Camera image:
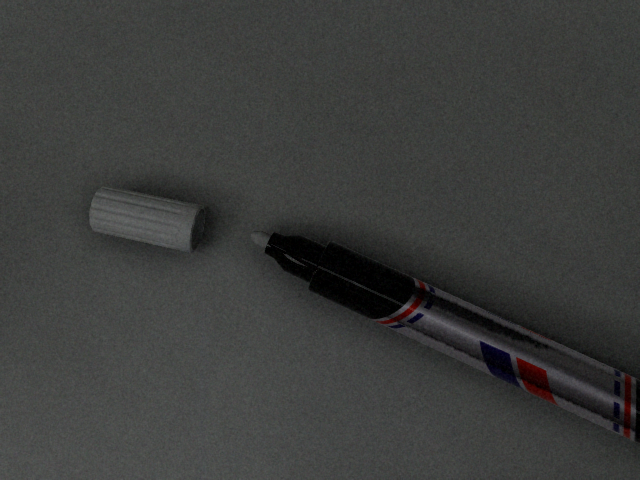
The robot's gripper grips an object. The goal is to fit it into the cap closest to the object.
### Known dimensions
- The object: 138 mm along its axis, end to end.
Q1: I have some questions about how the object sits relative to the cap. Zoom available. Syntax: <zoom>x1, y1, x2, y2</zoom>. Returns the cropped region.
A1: <zoom>140, 120, 390, 370</zoom>
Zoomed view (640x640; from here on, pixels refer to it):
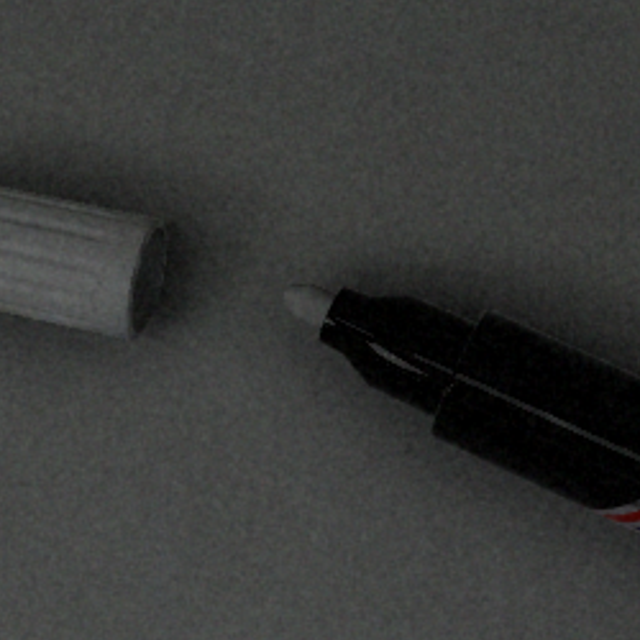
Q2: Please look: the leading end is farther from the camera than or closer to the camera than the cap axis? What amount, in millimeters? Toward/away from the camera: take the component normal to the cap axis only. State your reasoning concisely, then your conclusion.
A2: Leading end at [282, 291], cap at [148, 280]
Gap along the axis ≈ 14.1 mm
Pushed straight in, it lands at [155, 264]
Its miss has a component of 3.4 px farther from the camera
Scale that way ≈ 2.16 px/mm
Offset = 3.4 / 2.16 = 1.6 mm
Final answer: 1.6 mm farther
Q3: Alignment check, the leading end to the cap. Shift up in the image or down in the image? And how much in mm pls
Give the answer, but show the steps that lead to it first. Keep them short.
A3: Leading end at [282, 291], cap at [148, 280]
Gap along the axis ≈ 14.1 mm
Pushed straight in, it lands at [155, 264]
Its miss has a component of 16.9 px up in the image
Scale that way ≈ 9.25 px/mm
Offset = 16.9 / 9.25 = 1.8 mm
Final answer: 1.8 mm down
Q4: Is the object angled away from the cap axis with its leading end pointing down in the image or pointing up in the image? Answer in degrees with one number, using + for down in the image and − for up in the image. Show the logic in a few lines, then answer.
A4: Leading end at [282, 291]
30 mm back along its center line: [534, 406]
If it were straight, that would be at [552, 348]
The difference has a component of 59.4 px down in the image
At about 9.26 px/mm, that's 59.4 / 9.26 = 6.4 mm
Its back end leans asin(6.4 / 30) = 12° that way, so its leading end points up in the image
Final answer: -12
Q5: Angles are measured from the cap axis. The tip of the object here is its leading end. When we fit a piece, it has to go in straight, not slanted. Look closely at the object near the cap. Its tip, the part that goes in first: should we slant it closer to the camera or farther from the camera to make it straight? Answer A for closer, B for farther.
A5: A
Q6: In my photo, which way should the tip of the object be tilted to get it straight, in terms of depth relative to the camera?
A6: Toward the camera
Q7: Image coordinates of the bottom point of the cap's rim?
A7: [137, 333]
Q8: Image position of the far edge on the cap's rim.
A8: [161, 282]
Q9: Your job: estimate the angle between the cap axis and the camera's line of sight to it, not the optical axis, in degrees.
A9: 77
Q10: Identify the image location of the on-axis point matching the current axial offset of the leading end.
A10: [277, 307]
